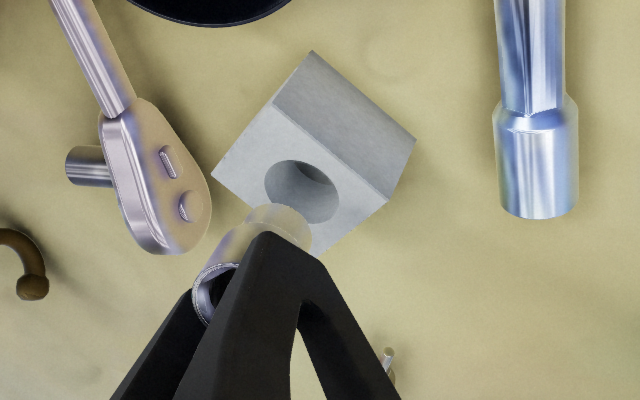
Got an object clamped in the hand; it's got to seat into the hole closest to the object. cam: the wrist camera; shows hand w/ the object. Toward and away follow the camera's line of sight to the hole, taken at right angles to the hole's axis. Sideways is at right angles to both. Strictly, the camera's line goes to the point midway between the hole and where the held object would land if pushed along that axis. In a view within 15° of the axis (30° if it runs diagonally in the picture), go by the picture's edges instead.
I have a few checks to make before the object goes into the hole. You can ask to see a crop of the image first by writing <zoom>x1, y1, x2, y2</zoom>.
<zoom>220, 100, 420, 300</zoom>
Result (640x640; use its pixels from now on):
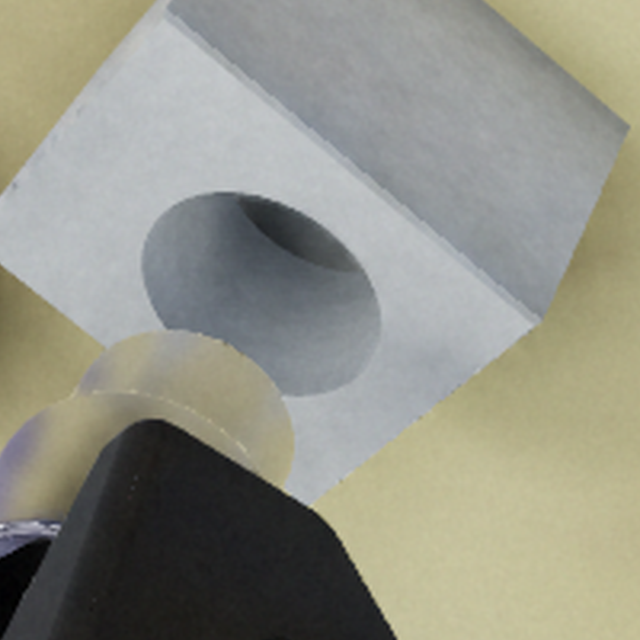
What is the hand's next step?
Tilt the object's tail end 15 degrees away from the camera, pivoting on its leading end. Move the object 5.8 mm away from the camera. Then slide it straight in.
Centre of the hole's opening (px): (259, 297)
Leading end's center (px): (184, 428)
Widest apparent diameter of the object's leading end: 228 px
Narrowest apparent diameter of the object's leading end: 188 px
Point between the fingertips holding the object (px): (102, 564)
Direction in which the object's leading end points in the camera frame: [0.22, -0.46, 0.86]
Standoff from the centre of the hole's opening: 19.1 mm
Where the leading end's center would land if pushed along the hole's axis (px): (293, 247)
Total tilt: 15 degrees
